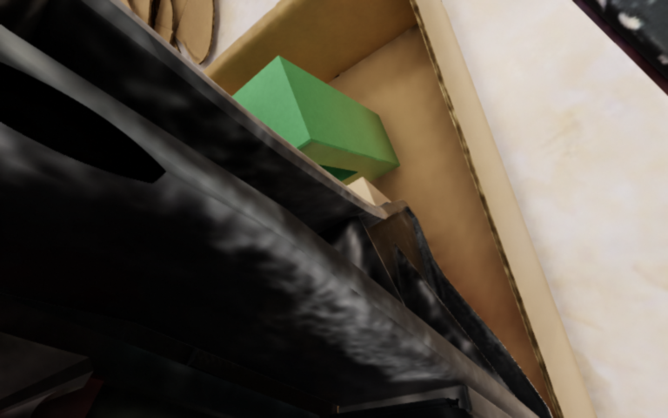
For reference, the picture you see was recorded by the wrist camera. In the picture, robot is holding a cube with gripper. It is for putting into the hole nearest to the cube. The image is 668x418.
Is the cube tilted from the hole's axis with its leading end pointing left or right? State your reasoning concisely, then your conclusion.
Leading end at (348, 208)
10 mm back along its center line: (355, 228)
If it were straight, that would be at (356, 230)
The difference has a component of 0.8 px left
At about 2.47 px/mm, that's 0.8 / 2.47 = 0.3 mm
Its rear end leans asin(0.3 / 10) = 2° that way, so its leading end points right
So: Right
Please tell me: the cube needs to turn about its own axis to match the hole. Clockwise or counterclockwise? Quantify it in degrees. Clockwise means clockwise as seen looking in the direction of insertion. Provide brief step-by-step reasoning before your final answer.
Across its leading end, its midline runs from (319, 224) to (379, 190)
Matched to the hole, that would run from (321, 225) to (377, 188)
So it's rolled about 7° clockwise
So: Counterclockwise, 7°
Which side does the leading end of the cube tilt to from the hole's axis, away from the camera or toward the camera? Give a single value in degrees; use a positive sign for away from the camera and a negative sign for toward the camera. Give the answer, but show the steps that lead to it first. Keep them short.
If it were straight, the cube would be seen about 80° from end-on
It's seen about 62° from end-on
Its rear end leans 80 - 62 = 18° toward the camera, so its leading end points away from the camera
So: 18
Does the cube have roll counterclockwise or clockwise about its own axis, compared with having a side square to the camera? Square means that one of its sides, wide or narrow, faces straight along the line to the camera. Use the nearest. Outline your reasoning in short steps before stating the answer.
Across its leading end, its midline runs from (319, 224) to (379, 190)
Square to the camera, that would run from (314, 220) to (382, 195)
So it's rolled about 20° counterclockwise
So: Counterclockwise
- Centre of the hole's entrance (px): (306, 187)
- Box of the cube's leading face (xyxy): [297, 175, 393, 233]
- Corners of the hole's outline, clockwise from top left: (248, 203), (314, 163), (358, 171), (301, 203)
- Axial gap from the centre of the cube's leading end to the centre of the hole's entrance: 16.0 mm
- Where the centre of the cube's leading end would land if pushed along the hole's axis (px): (334, 173)
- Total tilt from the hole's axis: 18°
